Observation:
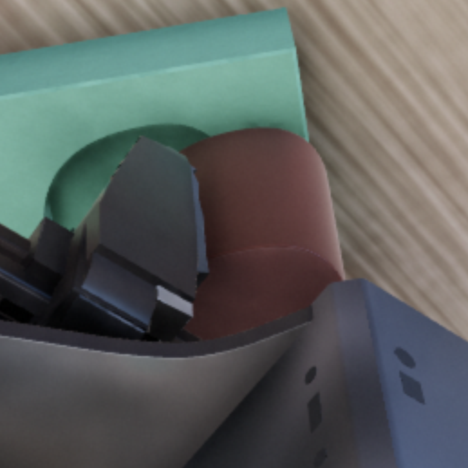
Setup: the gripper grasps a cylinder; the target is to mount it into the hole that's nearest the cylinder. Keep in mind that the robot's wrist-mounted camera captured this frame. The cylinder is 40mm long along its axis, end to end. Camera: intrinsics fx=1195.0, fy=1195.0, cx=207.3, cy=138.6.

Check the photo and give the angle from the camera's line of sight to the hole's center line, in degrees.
31.3°

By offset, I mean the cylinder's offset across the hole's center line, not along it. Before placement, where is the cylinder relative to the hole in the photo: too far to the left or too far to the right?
It's too far to the right.

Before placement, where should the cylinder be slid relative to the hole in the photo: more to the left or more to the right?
It should be slid more to the left.

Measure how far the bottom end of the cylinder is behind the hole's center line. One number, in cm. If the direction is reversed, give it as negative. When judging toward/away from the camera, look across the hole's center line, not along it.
-0.09

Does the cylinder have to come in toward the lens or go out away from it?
out

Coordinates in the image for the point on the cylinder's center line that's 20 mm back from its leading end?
(241, 280)

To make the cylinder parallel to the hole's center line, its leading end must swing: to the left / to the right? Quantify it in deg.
left, 0.2°

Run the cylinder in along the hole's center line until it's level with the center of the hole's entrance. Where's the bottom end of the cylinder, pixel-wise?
(235, 215)

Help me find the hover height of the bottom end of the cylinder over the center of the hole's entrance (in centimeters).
0.18 cm

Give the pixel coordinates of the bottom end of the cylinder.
(235, 220)

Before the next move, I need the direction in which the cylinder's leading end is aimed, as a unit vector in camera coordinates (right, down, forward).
[-0.02, -0.45, 0.89]

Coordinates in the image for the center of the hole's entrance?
(141, 221)

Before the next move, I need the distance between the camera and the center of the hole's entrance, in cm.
22.1 cm
